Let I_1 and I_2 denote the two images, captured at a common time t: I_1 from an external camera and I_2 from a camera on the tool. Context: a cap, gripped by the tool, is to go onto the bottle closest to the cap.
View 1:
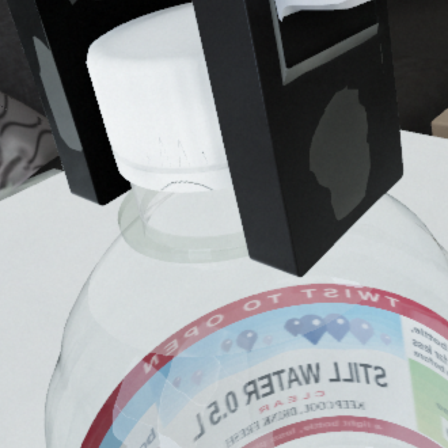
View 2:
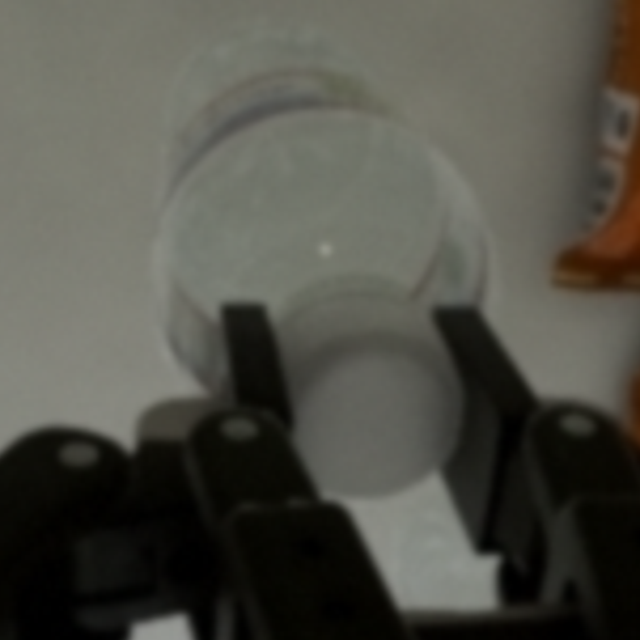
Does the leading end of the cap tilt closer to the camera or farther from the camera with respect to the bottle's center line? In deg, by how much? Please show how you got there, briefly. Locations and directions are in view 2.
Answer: If it were straight, the cap would be seen about 27° from end-on
It's seen about 29° from end-on
Its back end leans 29 - 27 = 2° farther from the camera, so its leading end points closer to the camera
Final answer: closer, 2°

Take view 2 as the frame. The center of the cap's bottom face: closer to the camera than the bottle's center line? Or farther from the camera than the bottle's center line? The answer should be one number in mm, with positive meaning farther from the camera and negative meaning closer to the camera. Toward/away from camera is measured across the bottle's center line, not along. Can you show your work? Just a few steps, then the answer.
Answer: View 2: leading end at [352, 373], bottle at [351, 367]
View 1: leading end at [231, 132], bottle at [235, 182]
Let g be the gap along the axis, d the offset away from view 2's camera, and s the offset to the right in view 2
s ≈ -0.2 mm
In view 2 it looks 0.9 mm out along the axis: 0.44 g + 0.9 d = 0.9
In view 1 it looks 6.4 mm out along the axis: 0.9 g - 0.39 d - 0.22 s = 6.4
Solving: g = 6.2 mm, d = -2.0 mm
Final answer: -2.0

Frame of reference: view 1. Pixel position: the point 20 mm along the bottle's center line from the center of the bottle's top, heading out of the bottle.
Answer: [202, 32]

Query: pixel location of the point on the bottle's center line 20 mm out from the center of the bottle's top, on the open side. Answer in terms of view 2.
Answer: [370, 427]

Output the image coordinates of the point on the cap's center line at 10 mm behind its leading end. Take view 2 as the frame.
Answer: [362, 405]

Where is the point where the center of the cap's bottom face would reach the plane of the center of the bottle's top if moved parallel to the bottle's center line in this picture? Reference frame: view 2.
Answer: [346, 356]

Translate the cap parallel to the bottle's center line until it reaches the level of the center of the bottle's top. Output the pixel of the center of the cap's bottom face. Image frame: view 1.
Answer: [240, 174]
